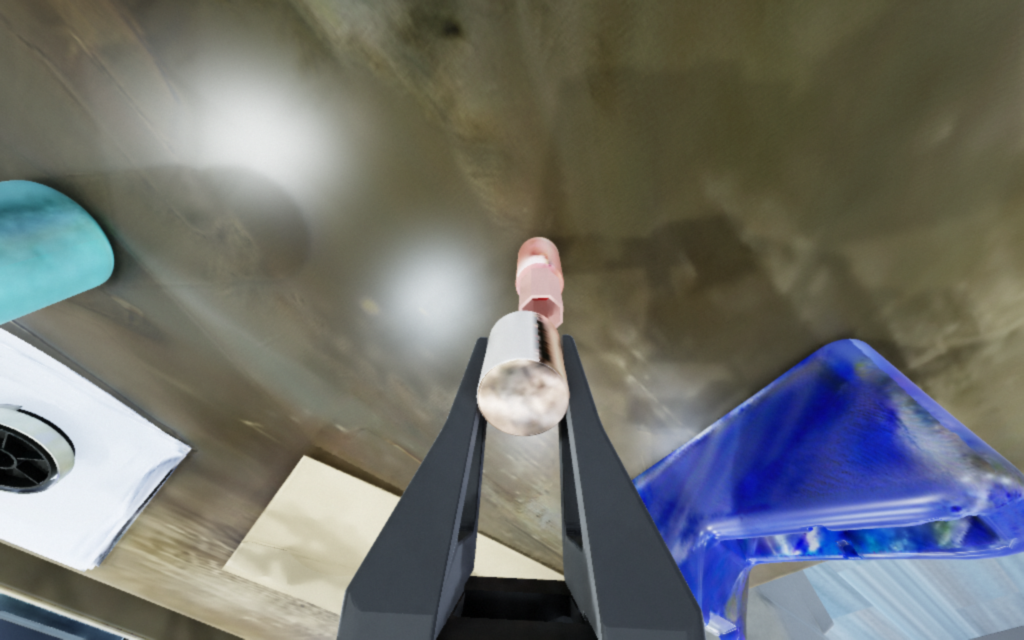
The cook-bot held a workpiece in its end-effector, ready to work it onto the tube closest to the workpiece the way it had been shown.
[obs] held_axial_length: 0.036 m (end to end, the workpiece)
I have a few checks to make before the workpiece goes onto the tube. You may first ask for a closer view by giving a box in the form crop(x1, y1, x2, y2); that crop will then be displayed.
crop(430, 250, 660, 480)
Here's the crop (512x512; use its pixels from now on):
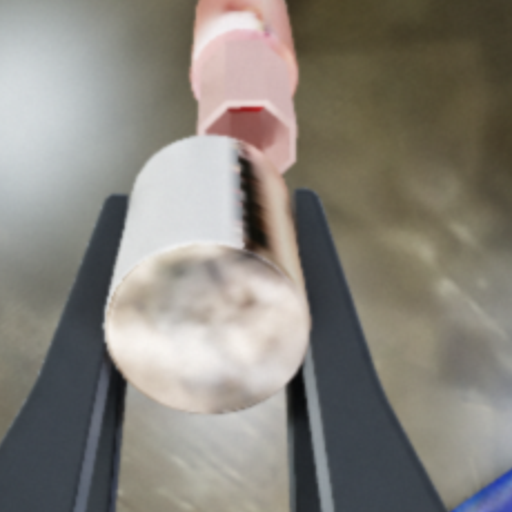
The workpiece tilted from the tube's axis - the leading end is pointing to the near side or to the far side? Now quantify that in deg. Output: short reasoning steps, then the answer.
Leading end at [209, 207]
30 mm back along its center line: [207, 308]
If it were straight, that would be at [205, 328]
The difference has a component of 19.1 px to the near side
At about 5.93 px/mm, that's 19.1 / 5.93 = 3.2 mm
Its rear end leans asin(3.2 / 30) = 6° that way, so its leading end points to the far side
So: 6° to the far side
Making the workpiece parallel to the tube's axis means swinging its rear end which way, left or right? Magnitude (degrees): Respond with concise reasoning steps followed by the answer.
Leading end at [209, 207]
30 mm back along its center line: [207, 308]
If it were straight, that would be at [205, 328]
The difference has a component of 2.3 px right
At about 7.58 px/mm, that's 2.3 / 7.58 = 0.3 mm
Its rear end leans asin(0.3 / 30) = 1° that way, so its leading end points left
So: 1° left
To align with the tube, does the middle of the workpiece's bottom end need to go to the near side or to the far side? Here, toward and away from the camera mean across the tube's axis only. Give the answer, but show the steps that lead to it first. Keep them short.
Leading end at [209, 207], tube at [246, 144]
Gap along the axis ≈ 30.2 mm
Pushed straight on, it lands at [212, 124]
Its miss has a component of 20.6 px to the near side
Scale that way ≈ 4.51 px/mm
Offset = 20.6 / 4.51 = 4.6 mm
So: far side
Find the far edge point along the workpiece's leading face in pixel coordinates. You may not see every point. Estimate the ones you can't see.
[211, 275]
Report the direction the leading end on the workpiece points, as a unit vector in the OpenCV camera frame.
[0.04, -0.39, 0.92]
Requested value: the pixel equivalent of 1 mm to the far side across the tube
4.5
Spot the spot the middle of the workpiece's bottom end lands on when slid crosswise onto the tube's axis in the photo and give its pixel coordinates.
[250, 230]
